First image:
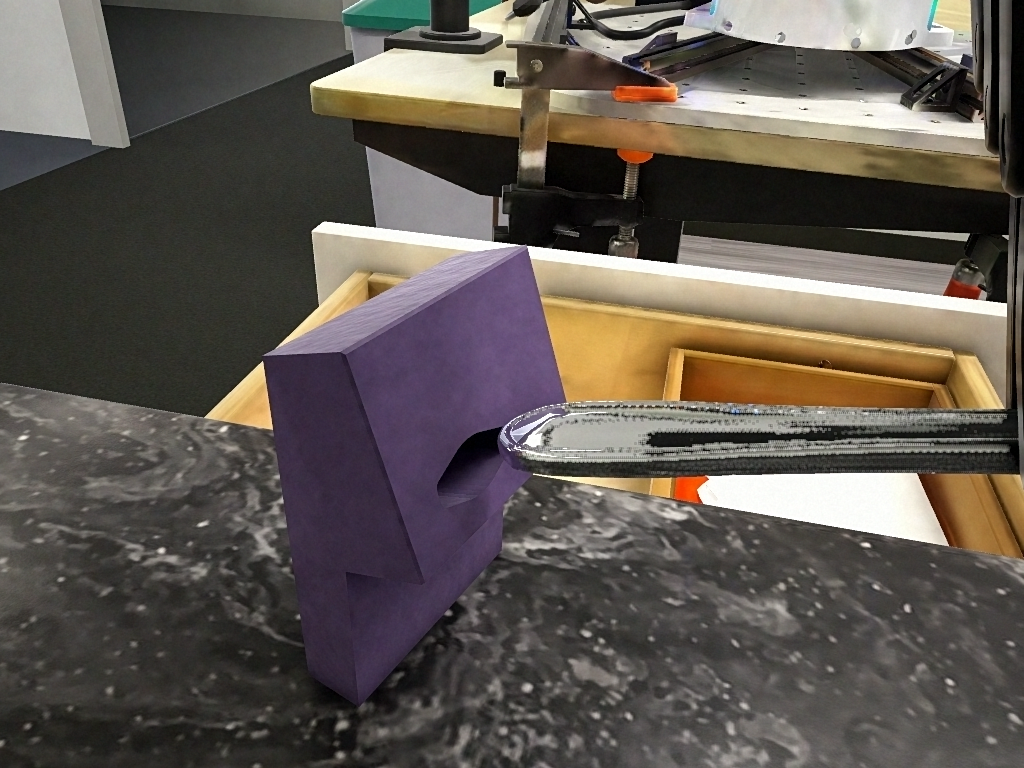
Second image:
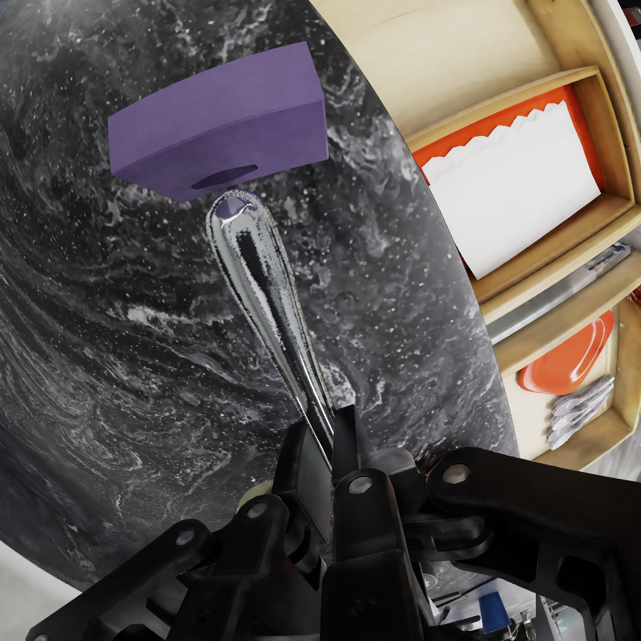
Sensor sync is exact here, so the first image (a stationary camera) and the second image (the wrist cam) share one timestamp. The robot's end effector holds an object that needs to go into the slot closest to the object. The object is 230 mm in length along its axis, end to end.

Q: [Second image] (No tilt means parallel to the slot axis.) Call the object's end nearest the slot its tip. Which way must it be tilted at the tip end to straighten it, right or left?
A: right
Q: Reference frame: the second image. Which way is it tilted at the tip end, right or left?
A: left
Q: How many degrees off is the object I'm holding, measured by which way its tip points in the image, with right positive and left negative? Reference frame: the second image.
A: -9°
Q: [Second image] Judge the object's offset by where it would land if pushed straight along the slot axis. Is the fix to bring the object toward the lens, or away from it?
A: Away from the lens, 5.6 mm.
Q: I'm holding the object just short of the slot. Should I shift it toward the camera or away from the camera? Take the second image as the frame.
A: I should shift it away from the camera.
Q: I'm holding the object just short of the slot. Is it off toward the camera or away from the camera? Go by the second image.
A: It's off toward the camera.
